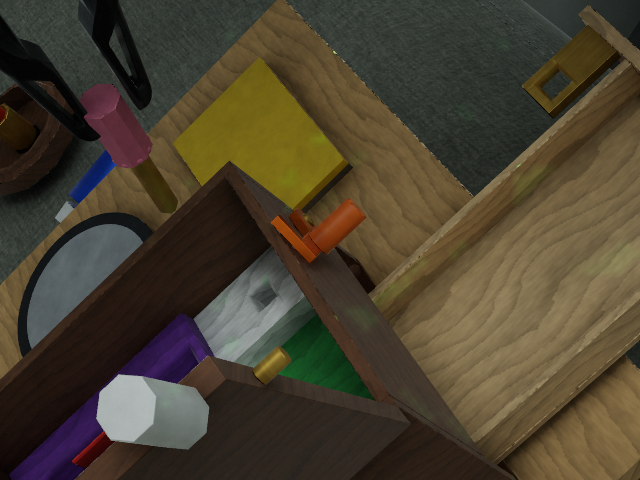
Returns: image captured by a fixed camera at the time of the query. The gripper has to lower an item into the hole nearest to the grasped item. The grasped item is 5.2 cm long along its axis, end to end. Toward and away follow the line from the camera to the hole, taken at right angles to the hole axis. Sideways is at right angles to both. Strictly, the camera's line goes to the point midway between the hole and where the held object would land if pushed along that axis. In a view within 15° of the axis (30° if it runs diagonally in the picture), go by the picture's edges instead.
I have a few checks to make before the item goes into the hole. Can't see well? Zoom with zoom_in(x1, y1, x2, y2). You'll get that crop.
zoom_in(60, 60, 390, 390)
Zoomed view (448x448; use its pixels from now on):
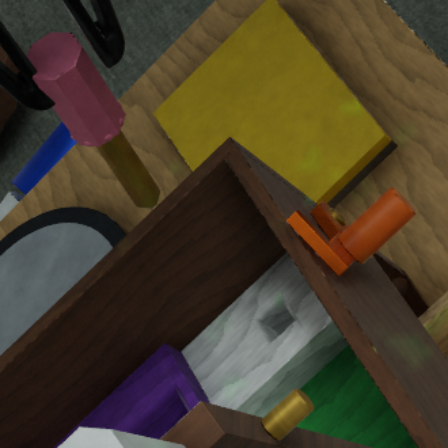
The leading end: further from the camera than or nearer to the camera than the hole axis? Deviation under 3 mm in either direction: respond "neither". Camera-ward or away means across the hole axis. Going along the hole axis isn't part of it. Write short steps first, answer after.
Leading end at [151, 202], hole at [275, 319]
Gap along the axis ≈ 52.7 mm
Pushed straight in, it lands at [290, 299]
Its miss has a component of 1.8 px nearer to the camera
Scale that way ≈ 3.18 px/mm
Offset = 1.8 / 3.18 = 0.6 mm
Final answer: neither
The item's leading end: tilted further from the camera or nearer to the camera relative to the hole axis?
further
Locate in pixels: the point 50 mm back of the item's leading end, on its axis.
[56, 61]
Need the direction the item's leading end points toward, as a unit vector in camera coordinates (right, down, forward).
[0.27, 0.51, 0.81]
